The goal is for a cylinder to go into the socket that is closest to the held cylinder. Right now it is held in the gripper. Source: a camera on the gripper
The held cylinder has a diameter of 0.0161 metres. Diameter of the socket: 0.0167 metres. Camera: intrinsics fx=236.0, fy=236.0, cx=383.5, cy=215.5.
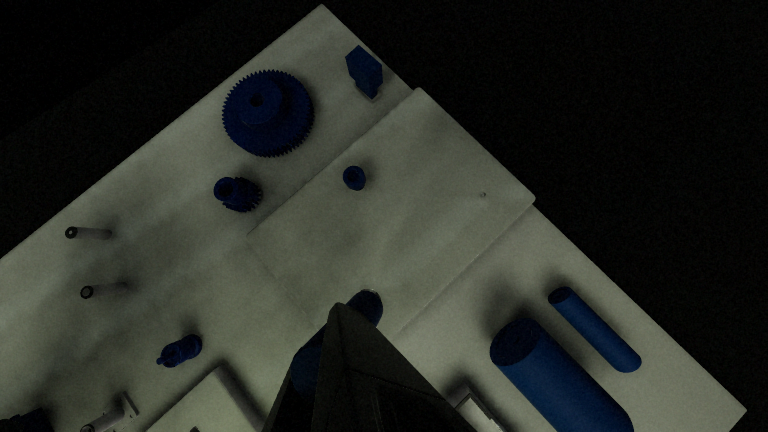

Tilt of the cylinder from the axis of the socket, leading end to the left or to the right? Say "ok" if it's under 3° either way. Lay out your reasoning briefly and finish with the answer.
Leading end at (366, 307)
30 mm back along its center line: (343, 339)
If it were straight, that would be at (356, 328)
The difference has a component of 13.9 px to the left
At about 2.88 px/mm, that's 13.9 / 2.88 = 4.8 mm
Its tail end leans asin(4.8 / 30) = 9° that way, so its leading end points to the right
=> Right
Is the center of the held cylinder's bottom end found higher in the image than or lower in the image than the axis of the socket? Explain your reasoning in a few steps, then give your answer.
Leading end at (366, 307), socket at (367, 303)
Gap along the axis ≈ 28.4 mm
Pushed straight in, it lands at (371, 296)
Its miss has a component of 7.3 px toward the top of the picture
Scale that way ≈ 1.77 px/mm
Offset = 7.3 / 1.77 = 4.1 mm
=> Higher
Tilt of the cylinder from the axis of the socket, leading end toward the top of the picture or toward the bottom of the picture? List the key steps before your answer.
Leading end at (366, 307)
30 mm back along its center line: (343, 339)
If it were straight, that would be at (356, 328)
The difference has a component of 12.3 px toward the bottom of the picture
At about 3.09 px/mm, that's 12.3 / 3.09 = 4.0 mm
Its tail end leans asin(4.0 / 30) = 8° that way, so its leading end points toward the top of the picture
=> Up
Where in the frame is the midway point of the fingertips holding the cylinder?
(329, 334)
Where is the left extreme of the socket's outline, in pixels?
(353, 303)
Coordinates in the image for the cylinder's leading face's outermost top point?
(366, 290)
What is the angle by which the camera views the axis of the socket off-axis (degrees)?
13°
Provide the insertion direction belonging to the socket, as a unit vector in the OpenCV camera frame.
[0.04, 0.15, 0.99]
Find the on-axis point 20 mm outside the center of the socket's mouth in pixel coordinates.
(363, 312)
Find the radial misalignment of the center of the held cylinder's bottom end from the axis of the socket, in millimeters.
4.9 mm
